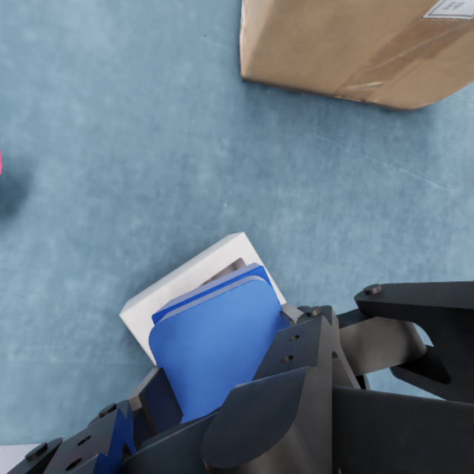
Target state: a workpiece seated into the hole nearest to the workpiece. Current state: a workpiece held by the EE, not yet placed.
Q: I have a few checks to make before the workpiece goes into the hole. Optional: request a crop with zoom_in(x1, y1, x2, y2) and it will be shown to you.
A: zoom_in(90, 214, 350, 474)
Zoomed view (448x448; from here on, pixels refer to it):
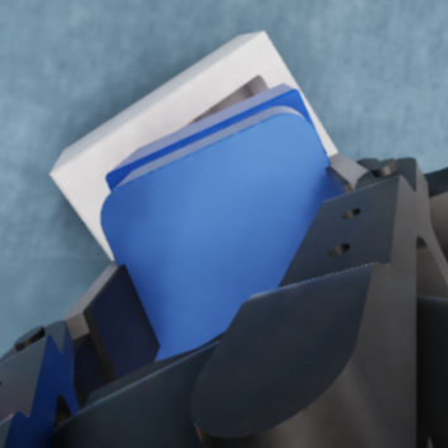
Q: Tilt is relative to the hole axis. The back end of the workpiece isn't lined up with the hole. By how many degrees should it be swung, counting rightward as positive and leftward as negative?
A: +16°
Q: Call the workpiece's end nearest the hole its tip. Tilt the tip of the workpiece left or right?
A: Left
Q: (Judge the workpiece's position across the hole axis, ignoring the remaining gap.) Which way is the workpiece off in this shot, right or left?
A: It's off to the left.
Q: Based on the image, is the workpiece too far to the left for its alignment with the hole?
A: Yes
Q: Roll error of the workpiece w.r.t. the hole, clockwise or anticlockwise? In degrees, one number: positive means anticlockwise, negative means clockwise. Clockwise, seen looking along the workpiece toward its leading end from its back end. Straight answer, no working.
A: -9
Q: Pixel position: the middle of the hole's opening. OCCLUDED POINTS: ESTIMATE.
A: (238, 181)
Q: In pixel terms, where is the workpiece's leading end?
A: (244, 191)
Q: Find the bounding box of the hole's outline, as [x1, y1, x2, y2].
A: [125, 73, 334, 296]
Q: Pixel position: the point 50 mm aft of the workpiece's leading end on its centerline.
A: (244, 247)
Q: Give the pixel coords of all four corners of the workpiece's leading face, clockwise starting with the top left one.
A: (134, 149), (285, 81), (353, 233), (201, 305)
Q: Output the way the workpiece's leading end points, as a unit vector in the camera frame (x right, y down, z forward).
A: [-0.02, 0.06, 1.00]
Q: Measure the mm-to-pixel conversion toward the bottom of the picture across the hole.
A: 2.4
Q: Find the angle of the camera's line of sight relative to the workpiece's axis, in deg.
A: 16°
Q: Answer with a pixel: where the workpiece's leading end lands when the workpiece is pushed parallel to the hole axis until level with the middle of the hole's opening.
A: (234, 181)
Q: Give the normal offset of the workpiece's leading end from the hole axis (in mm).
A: 2 mm
